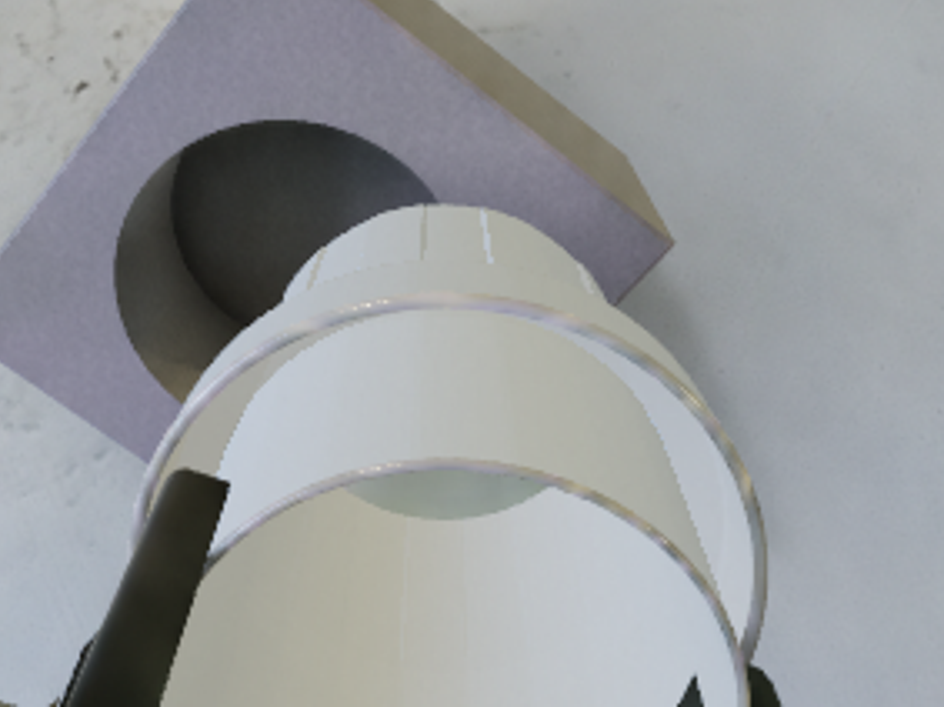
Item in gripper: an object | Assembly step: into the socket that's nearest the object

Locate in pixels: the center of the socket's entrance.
(289, 289)

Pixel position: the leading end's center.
(443, 365)

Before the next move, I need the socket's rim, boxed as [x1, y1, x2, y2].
[114, 120, 465, 442]

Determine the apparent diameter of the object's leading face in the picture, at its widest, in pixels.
349

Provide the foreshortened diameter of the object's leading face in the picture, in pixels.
313

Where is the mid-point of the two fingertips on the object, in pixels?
(441, 604)

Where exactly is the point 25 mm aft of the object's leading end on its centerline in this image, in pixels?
(444, 461)

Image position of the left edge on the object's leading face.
(271, 332)

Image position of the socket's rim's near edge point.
(319, 123)

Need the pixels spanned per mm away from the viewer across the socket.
4.4

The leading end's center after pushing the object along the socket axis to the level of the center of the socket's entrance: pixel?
(445, 272)

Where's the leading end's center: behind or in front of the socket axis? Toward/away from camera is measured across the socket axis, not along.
In front

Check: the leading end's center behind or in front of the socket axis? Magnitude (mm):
10.6 mm in front
